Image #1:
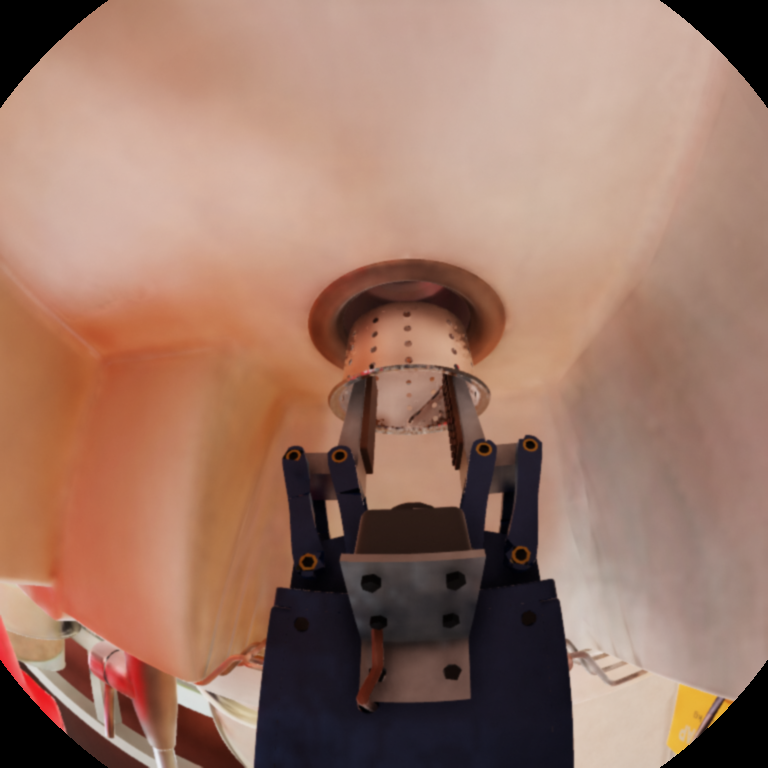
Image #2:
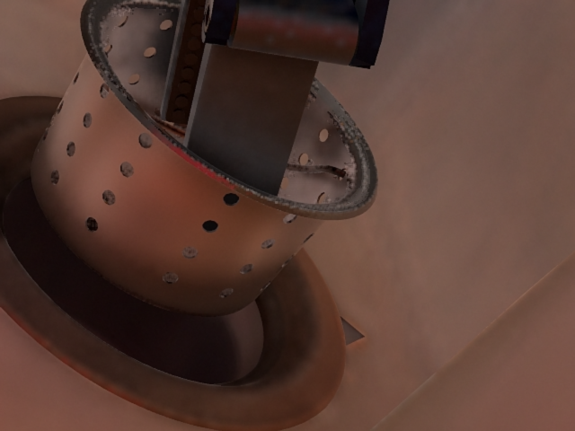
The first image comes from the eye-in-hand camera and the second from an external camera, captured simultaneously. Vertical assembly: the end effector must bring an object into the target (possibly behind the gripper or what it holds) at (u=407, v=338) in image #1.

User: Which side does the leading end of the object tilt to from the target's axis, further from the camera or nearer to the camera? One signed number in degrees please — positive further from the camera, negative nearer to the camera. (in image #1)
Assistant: -0.1
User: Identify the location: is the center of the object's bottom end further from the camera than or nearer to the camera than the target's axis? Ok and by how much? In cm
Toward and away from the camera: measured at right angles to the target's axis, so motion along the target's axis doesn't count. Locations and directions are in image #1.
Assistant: 0.58 cm nearer
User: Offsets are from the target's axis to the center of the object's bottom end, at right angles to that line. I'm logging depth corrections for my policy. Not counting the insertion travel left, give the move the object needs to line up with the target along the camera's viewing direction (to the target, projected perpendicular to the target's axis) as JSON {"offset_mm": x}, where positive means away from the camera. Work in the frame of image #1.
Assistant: {"offset_mm": 5.8}
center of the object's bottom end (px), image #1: [407, 337]
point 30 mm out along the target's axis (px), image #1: [409, 384]
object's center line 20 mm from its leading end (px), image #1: [408, 369]
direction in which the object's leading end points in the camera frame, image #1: [0.01, -0.88, 0.47]
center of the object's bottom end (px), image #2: [146, 224]
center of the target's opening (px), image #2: [159, 244]
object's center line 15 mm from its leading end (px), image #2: [178, 179]
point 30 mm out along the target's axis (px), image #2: [223, 155]
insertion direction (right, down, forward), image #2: [-0.54, 0.71, 0.45]
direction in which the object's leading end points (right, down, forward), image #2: [-0.54, 0.71, 0.45]
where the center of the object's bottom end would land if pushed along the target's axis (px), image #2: [139, 235]
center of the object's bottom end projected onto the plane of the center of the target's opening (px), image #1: [407, 332]
